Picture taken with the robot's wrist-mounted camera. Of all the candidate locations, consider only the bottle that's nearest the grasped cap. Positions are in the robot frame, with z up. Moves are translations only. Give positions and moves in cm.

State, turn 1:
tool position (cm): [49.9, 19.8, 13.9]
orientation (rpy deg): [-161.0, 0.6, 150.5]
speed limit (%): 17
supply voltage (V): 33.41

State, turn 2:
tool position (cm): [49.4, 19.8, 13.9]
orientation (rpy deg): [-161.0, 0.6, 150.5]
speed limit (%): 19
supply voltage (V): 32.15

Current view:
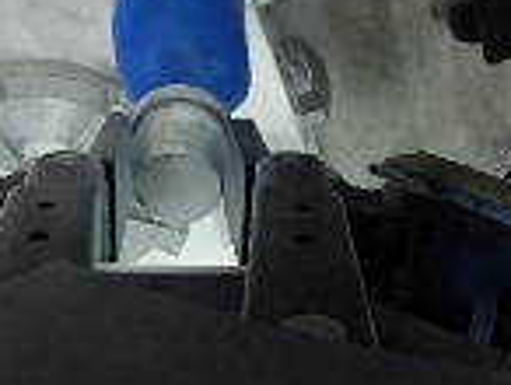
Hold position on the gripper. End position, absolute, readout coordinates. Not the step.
[49.4, 19.8, 13.9]

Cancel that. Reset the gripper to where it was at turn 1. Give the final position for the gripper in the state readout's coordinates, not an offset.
[49.9, 19.8, 13.9]
